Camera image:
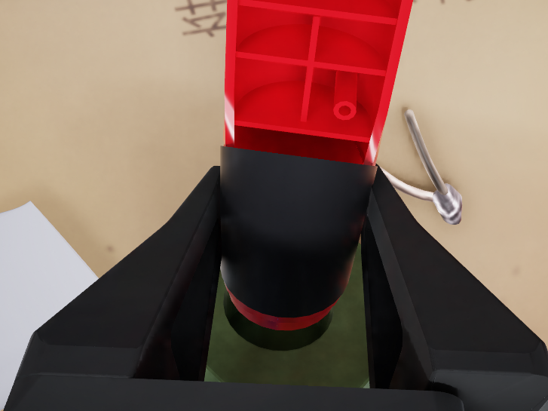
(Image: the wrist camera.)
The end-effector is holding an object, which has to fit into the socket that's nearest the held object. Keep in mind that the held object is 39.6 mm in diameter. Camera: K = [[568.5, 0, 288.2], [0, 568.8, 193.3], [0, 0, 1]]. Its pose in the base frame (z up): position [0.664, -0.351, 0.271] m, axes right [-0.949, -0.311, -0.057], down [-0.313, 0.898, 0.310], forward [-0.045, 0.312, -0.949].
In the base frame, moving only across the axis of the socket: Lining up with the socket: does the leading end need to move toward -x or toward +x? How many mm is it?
+x, 1.4 mm
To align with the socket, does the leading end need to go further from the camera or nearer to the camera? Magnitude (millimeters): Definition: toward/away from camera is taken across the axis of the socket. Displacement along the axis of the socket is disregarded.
further, 13.1 mm
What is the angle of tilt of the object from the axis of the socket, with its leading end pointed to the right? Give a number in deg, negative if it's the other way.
1
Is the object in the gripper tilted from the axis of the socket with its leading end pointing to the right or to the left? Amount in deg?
right, 1°
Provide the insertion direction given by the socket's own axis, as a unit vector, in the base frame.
[-0.16, 0.89, -0.43]
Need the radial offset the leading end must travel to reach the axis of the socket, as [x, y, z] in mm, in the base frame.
[1.4, -5.4, -11.8]
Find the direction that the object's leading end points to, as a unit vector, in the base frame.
[-0.18, 0.89, -0.42]
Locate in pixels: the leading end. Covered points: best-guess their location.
(282, 283)
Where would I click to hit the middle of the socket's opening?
(279, 301)
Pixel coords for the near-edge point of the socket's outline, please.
(271, 350)
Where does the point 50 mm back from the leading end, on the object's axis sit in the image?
(298, 162)
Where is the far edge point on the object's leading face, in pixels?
(288, 242)
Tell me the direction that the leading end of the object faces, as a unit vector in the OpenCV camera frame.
[-0.09, 0.73, 0.68]
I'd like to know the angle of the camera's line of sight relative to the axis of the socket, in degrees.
36°
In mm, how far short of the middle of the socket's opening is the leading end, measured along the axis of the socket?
27.9 mm
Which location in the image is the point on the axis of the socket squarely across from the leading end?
(286, 251)
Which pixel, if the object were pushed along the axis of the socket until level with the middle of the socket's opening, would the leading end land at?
(275, 332)
